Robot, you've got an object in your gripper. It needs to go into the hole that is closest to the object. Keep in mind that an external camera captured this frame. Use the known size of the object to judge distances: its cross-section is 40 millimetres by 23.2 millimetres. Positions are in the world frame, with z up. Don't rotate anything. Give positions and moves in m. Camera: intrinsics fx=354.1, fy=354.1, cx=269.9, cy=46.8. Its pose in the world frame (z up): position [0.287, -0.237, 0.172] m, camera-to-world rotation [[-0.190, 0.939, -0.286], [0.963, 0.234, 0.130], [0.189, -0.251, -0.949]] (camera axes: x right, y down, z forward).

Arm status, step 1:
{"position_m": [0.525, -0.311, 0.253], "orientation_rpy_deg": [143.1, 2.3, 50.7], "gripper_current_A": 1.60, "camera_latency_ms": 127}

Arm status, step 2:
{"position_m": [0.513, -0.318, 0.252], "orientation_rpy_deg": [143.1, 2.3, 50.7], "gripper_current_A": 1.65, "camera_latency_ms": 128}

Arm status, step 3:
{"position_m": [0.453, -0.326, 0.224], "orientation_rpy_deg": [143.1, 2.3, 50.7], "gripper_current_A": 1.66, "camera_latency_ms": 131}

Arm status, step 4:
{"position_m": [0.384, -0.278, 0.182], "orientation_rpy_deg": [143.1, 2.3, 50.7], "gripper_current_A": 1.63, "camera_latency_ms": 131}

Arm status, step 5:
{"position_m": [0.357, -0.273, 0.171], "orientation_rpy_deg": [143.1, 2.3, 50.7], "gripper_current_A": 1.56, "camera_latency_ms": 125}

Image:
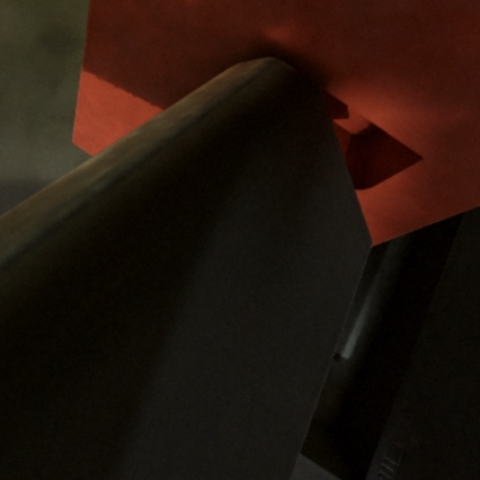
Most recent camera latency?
125 ms
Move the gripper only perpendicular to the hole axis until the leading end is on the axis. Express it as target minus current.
[0.002, 0.002, -0.001]
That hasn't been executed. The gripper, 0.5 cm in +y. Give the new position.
[0.357, -0.268, 0.171]
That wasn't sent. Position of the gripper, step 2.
[0.513, -0.318, 0.252]
